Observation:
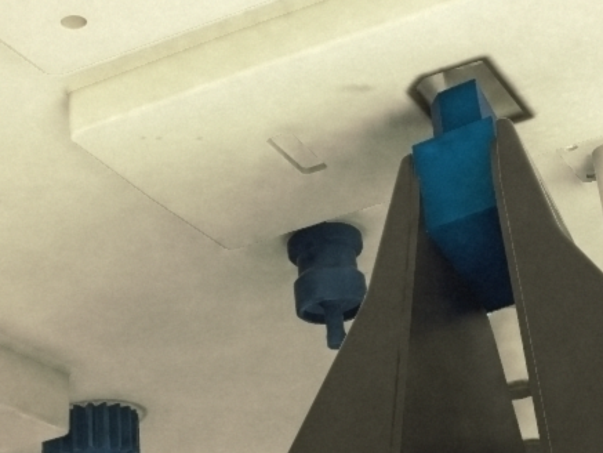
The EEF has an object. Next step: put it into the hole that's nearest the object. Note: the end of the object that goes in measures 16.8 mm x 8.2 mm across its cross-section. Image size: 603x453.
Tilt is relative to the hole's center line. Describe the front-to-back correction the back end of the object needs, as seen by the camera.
Leaning away from the camera
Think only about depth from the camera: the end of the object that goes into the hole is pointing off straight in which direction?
Away from the camera
